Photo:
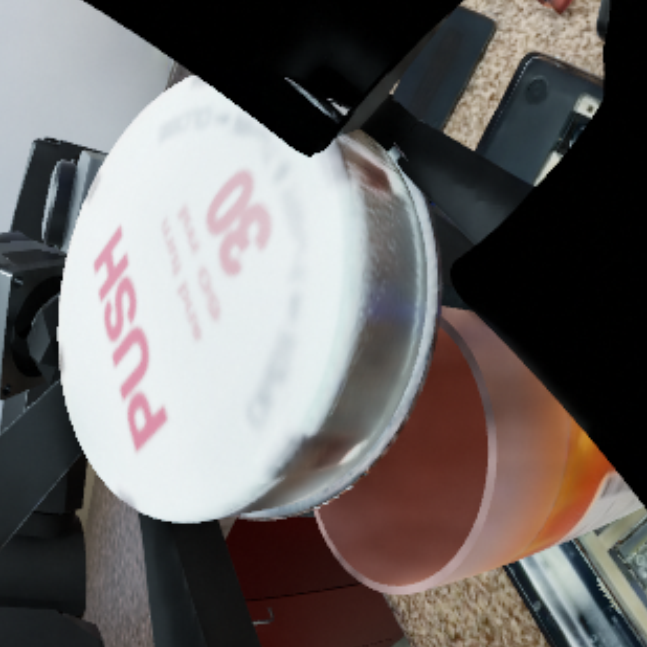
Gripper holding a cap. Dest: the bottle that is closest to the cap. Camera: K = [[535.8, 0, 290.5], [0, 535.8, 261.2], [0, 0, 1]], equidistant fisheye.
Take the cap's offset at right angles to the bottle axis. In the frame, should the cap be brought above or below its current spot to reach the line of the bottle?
Below

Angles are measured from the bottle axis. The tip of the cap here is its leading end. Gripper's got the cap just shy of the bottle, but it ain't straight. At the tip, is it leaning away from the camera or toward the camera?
Away

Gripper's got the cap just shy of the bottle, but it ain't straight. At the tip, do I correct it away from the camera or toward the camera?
Toward

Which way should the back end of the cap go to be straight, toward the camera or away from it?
Away from the camera, by 21°.
